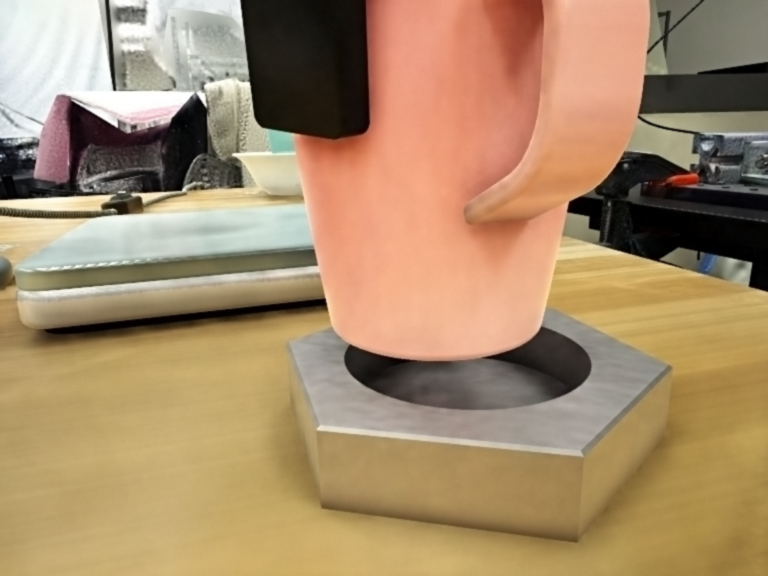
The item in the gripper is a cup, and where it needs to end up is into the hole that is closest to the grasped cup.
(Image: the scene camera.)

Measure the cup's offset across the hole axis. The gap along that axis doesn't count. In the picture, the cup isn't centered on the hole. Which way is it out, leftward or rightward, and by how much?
Leftward, 7 mm
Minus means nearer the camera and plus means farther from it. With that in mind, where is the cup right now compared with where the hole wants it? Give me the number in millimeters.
+1 mm
